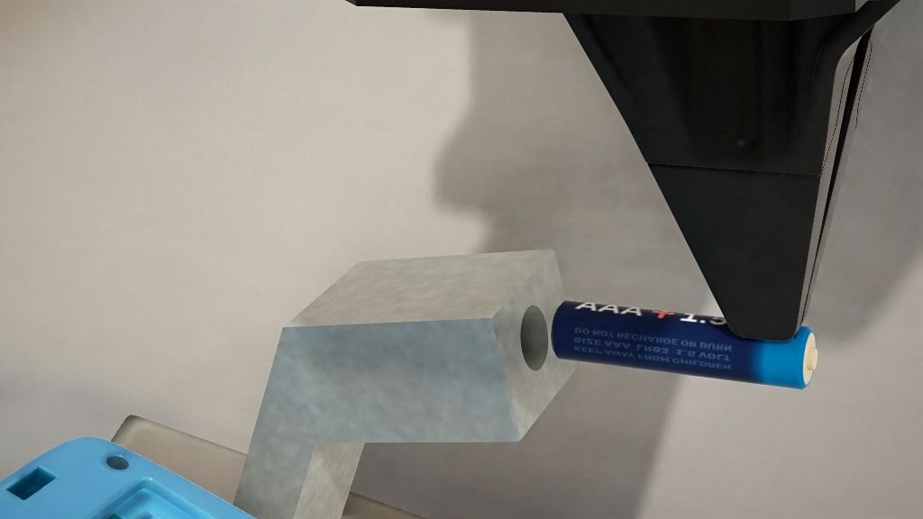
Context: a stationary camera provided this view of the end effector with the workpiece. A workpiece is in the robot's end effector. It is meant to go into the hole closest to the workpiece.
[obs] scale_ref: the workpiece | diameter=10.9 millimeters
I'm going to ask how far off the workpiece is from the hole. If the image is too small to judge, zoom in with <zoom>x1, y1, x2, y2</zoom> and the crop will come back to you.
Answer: <zoom>460, 140, 810, 490</zoom>
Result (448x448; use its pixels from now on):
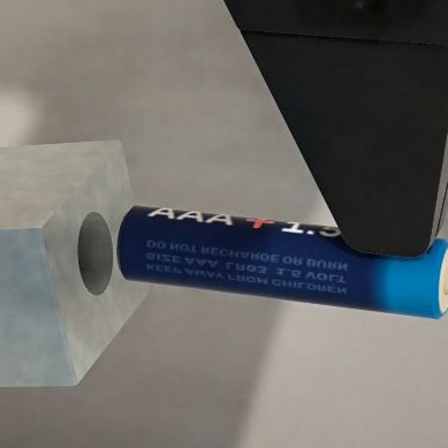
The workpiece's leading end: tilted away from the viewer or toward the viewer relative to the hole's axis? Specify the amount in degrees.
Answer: 4° toward
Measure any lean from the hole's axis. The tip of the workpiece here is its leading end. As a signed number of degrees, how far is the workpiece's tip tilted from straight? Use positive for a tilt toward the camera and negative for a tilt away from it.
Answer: +4°
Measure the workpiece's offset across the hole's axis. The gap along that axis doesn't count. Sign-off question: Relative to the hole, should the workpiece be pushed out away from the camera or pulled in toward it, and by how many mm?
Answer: Out away from the camera, 0.7 mm
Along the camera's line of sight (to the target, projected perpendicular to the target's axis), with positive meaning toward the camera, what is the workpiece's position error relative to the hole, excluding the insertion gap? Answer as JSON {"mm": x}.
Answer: {"mm": 0.7}
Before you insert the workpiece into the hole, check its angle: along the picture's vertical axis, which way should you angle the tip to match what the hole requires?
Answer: Down
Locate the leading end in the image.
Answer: (129, 242)
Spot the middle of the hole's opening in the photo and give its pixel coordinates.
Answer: (95, 253)
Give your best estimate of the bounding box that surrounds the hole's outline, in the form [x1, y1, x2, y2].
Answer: [77, 211, 113, 295]
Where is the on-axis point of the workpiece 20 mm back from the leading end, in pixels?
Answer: (263, 258)
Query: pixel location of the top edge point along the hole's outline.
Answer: (93, 211)
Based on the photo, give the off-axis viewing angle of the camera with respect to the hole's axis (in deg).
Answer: 65
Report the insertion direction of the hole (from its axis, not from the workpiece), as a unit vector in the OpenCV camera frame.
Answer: [-0.89, 0.06, 0.46]
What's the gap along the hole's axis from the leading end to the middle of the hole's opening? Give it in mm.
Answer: 5.6 mm
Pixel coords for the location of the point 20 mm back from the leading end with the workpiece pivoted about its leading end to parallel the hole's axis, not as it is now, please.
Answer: (260, 236)
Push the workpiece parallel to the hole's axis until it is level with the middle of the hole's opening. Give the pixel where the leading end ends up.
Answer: (93, 243)
